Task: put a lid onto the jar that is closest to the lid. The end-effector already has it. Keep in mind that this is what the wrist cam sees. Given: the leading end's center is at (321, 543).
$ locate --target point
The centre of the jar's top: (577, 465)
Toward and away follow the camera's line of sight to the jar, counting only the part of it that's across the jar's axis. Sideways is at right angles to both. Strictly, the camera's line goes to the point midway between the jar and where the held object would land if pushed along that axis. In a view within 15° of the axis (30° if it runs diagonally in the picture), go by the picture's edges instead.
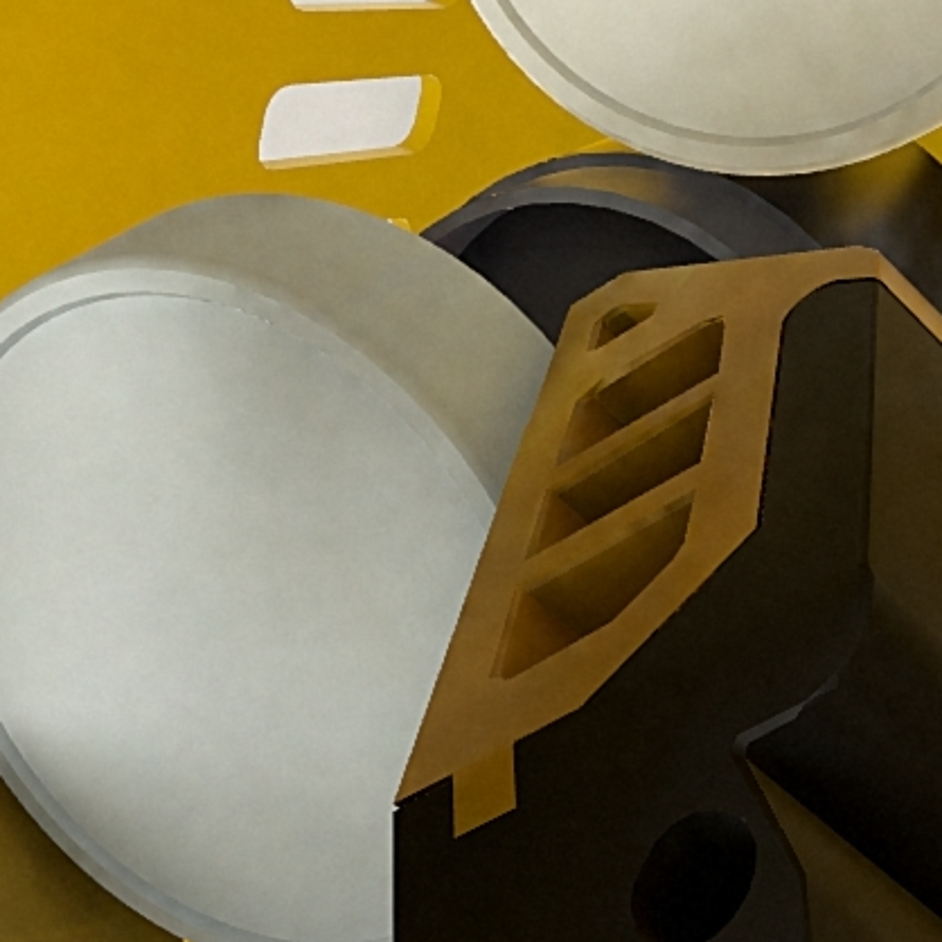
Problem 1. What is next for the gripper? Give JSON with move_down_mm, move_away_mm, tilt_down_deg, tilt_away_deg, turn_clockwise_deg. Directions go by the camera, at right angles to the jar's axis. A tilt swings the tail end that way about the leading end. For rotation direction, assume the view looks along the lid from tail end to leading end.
{"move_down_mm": 5.1, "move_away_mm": -2.8, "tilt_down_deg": -6, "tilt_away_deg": -5, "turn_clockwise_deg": 0}
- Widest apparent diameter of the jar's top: 578 px
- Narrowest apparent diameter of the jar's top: 493 px
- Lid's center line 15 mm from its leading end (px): (210, 633)
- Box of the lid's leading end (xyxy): [29, 192, 664, 875]
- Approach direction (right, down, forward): [0.53, -0.15, 0.84]
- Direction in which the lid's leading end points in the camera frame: [0.53, -0.28, 0.80]
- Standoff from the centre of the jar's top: 33.8 mm
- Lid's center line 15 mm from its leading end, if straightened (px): (209, 607)
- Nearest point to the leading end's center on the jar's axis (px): (384, 588)
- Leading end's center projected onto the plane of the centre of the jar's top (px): (521, 428)
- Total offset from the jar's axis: 5.8 mm
